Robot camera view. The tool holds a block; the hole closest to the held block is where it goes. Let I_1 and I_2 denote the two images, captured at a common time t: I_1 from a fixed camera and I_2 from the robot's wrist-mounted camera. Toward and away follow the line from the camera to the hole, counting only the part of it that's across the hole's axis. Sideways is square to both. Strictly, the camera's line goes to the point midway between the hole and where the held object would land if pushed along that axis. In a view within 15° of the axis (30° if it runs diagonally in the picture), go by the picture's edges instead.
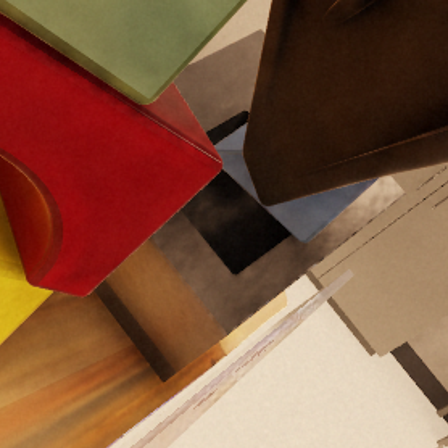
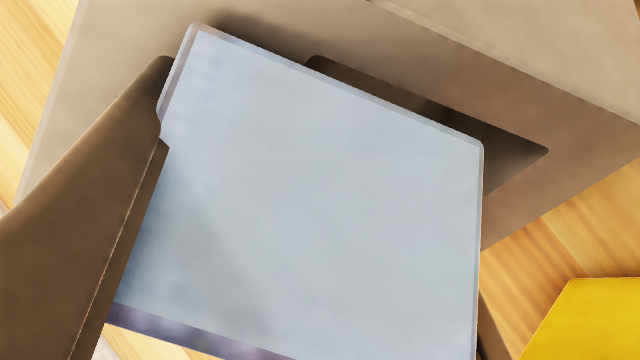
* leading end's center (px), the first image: (290, 168)
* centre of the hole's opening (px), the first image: (240, 187)
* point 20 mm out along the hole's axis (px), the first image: (281, 132)
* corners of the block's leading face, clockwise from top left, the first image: (204, 154), (279, 101), (368, 181), (303, 247)
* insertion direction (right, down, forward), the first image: [-0.24, 0.34, 0.91]
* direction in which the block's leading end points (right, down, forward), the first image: [-0.30, 0.45, 0.84]
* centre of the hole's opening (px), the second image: (367, 173)
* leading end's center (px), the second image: (295, 152)
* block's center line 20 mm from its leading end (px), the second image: (252, 326)
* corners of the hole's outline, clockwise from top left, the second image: (313, 52), (552, 149), (402, 253), (203, 194)
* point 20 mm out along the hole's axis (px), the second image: (368, 333)
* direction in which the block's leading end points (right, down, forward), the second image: [0.18, -0.82, 0.55]
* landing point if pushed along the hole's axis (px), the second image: (297, 129)
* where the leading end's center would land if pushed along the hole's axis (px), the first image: (284, 175)

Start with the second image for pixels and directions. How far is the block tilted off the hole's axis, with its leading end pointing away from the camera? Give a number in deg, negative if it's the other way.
1

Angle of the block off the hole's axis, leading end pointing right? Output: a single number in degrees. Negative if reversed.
8

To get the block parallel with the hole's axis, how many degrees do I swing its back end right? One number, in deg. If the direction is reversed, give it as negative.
8

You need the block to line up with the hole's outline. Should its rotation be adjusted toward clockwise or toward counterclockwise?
It should be adjusted toward clockwise.

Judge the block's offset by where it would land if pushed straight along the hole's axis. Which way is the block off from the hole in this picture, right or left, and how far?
Left, 8 mm

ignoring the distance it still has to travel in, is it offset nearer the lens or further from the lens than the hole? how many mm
nearer the lens, 8 mm

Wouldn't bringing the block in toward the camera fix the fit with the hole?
No

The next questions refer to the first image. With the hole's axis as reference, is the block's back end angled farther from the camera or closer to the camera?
farther

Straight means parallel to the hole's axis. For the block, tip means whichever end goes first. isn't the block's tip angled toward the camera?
yes
